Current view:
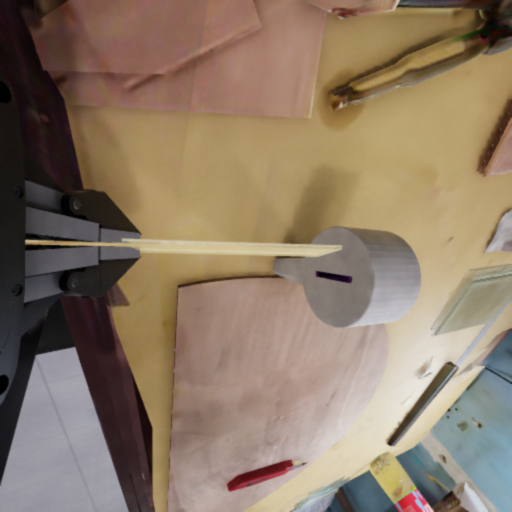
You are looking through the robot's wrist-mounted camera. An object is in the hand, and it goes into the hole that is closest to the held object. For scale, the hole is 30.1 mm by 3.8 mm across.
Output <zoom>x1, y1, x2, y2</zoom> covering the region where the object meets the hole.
<zoom>160, 120, 400, 360</zoom>
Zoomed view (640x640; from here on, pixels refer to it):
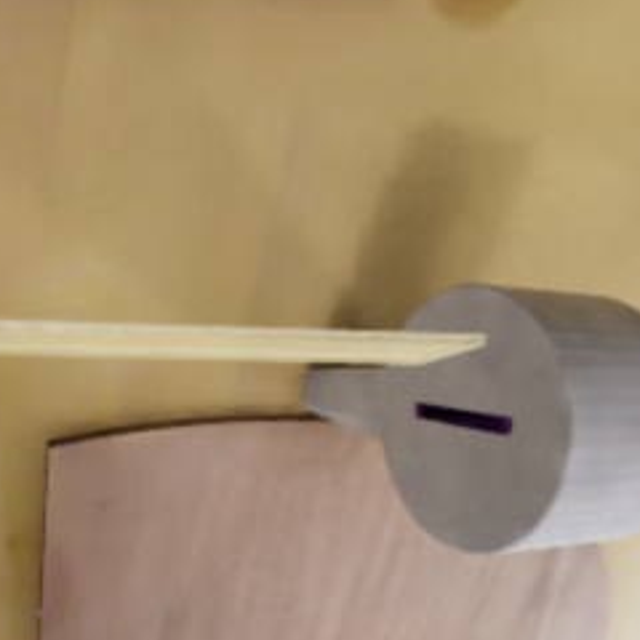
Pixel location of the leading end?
x=455, y=350
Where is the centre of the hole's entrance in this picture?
x=459, y=417
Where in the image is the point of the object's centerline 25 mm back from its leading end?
x=363, y=347
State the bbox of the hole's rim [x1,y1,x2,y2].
[420, 403, 504, 433]
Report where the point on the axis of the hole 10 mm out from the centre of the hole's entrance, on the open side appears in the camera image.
x=428, y=418
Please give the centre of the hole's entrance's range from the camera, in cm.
19.8 cm
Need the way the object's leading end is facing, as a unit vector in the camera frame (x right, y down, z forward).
[0.96, 0.02, 0.28]
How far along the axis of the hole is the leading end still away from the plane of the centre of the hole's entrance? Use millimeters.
4 mm
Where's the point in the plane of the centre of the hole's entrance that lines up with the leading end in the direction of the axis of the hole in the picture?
x=467, y=350
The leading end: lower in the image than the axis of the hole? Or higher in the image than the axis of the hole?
Higher
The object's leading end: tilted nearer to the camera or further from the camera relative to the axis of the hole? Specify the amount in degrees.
11° nearer
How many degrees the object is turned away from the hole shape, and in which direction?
13° counterclockwise
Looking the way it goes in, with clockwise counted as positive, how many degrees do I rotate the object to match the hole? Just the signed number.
+13
